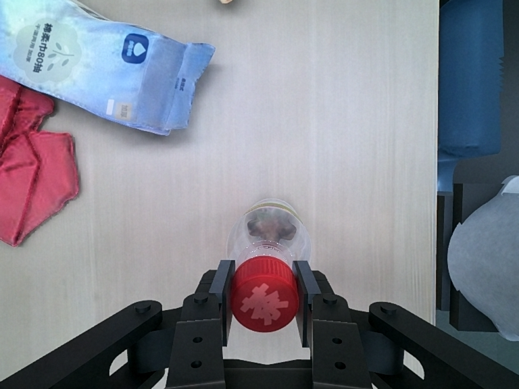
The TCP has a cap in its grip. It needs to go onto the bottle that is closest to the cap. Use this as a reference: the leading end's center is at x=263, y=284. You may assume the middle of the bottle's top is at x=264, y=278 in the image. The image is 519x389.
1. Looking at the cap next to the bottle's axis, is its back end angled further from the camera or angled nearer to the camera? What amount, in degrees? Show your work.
If it were straight, the cap would be seen about 18° from end-on
It's seen about 32° from end-on
Its back end leans 32 - 18 = 14° further from the camera, so its leading end points nearer to the camera
=> 14° further

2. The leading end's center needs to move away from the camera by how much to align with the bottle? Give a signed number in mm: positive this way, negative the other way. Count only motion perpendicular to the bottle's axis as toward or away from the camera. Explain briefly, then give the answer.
Leading end at x=263, y=284, bottle at x=264, y=278
Gap along the axis ≈ 11.2 mm
Pushed straight on, it lands at x=265, y=276
Its miss has a component of 1.5 px nearer to the camera
Scale that way ≈ 1.98 px/mm
Offset = 1.5 / 1.98 = 0.8 mm
=> 0.8

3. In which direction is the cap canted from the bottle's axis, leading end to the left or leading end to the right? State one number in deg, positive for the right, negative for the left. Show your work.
Leading end at x=263, y=284
10 mm back along its center line: x=264, y=296
If it were straight, that would be at x=262, y=291
The difference has a component of 2.1 px to the right
At about 2.32 px/mm, that's 2.1 / 2.32 = 0.9 mm
Its back end leans asin(0.9 / 10) = 5° that way, so its leading end points to the left
=> -5
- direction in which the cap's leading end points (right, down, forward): [0.00, -0.27, 0.96]
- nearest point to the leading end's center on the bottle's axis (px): x=263, y=285
